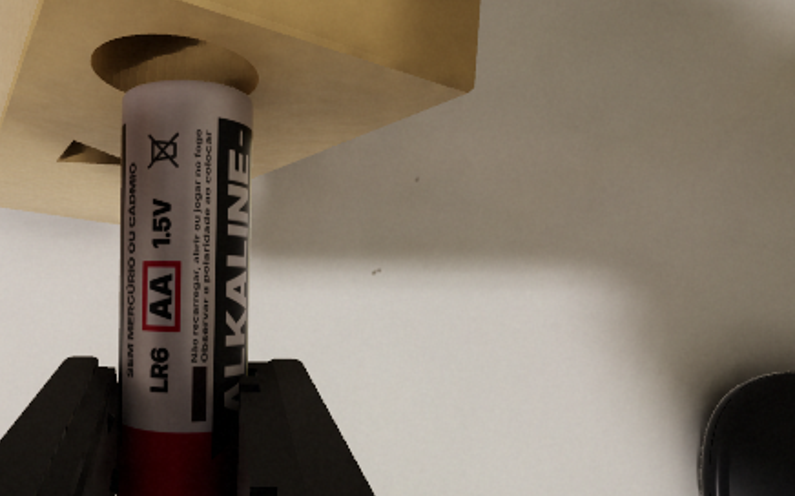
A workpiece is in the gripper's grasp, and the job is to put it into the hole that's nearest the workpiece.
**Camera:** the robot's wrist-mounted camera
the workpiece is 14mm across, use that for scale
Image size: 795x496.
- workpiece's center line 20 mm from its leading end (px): (184, 284)
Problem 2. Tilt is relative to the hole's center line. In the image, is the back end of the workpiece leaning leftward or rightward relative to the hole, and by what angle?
Rightward, 4°
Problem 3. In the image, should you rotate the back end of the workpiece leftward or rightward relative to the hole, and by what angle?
Leftward, 4°
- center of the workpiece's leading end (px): (187, 98)
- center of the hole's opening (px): (175, 74)
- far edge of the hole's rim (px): (173, 104)
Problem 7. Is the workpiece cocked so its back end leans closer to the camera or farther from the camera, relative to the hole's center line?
farther
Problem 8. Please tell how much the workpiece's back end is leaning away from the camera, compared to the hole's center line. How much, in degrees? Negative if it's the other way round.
3
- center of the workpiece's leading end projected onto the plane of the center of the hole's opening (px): (189, 75)
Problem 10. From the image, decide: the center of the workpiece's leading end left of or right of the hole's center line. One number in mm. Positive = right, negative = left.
1.5
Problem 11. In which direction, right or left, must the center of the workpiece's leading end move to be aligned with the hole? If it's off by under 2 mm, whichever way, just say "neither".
neither
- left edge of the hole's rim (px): (90, 64)
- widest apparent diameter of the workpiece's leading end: 132 px
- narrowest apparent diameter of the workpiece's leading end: 41 px
